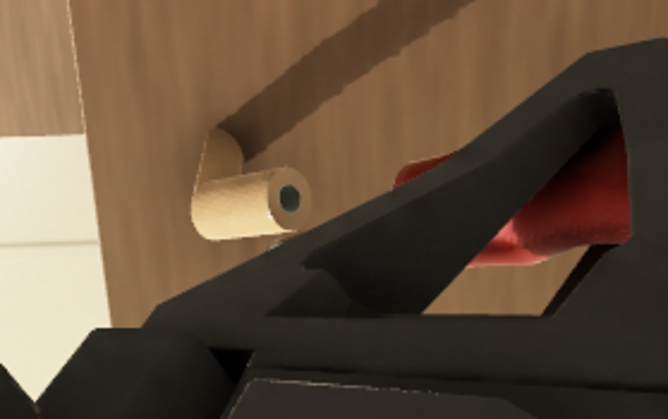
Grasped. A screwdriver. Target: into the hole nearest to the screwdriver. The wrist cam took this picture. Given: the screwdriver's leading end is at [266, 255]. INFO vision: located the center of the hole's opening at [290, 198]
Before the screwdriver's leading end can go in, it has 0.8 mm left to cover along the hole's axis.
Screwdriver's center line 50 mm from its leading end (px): [501, 202]
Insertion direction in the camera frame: [-0.69, 0.27, 0.67]
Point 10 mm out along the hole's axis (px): [325, 193]
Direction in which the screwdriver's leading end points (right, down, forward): [-0.76, 0.34, 0.56]

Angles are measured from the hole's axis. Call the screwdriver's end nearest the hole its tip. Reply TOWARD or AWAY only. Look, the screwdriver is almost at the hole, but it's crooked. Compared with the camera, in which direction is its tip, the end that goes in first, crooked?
TOWARD

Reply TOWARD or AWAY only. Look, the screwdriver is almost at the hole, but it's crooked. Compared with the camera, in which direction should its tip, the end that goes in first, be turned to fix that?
AWAY

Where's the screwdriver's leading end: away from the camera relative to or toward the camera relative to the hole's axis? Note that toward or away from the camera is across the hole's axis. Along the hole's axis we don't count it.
Toward

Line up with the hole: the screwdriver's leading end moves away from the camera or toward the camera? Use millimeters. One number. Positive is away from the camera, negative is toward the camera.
8.6

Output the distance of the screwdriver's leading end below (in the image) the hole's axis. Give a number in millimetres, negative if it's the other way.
9.9

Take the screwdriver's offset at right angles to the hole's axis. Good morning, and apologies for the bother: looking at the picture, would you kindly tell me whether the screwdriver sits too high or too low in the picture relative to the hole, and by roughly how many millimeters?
Too low, by 9.9 mm
